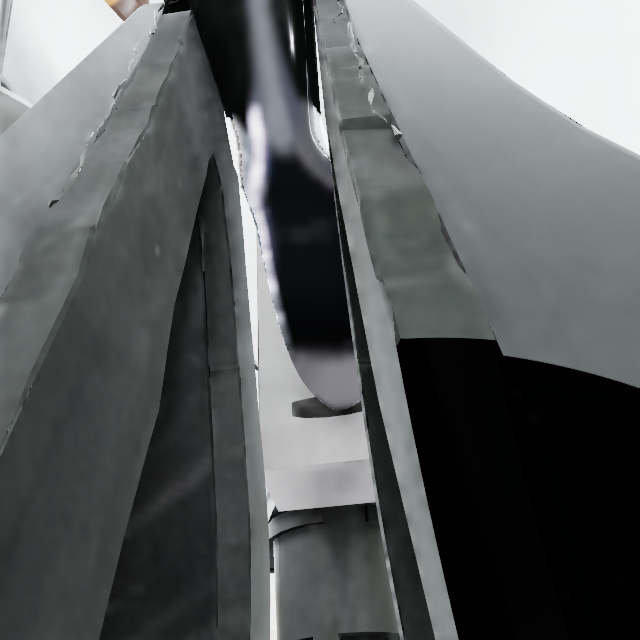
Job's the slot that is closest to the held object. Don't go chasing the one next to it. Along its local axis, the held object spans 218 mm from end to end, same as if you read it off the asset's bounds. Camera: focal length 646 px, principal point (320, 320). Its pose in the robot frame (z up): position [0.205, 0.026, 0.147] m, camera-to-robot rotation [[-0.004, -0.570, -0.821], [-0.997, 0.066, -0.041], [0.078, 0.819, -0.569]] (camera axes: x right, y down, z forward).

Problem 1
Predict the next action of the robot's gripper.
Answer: Swing the held object's back end 11° away from the camera, pivoting on its leading end. Shift the held object 2 mm left. Then push it straight in.
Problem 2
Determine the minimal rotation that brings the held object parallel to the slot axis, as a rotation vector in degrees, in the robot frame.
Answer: [-1, 11, 1]
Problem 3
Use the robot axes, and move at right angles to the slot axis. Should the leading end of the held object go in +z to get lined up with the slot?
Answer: No
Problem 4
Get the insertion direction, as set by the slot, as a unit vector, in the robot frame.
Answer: [-1.00, -0.10, 0.00]
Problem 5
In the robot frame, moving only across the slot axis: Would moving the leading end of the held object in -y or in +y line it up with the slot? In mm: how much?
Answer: +y, 2 mm
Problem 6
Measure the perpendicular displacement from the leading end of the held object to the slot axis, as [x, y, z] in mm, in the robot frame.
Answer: [-0.2, 2.4, -1.4]
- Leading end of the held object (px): (341, 409)
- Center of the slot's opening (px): (331, 405)
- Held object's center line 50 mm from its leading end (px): (331, 339)
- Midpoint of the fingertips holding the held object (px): (264, 48)
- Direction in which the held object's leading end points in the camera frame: [0.07, 0.39, 0.92]
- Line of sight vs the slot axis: 27°
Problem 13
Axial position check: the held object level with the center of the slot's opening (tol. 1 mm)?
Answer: Yes
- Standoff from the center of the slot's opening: 0 mm
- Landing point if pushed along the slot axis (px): (341, 409)
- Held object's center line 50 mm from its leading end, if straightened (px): (323, 296)
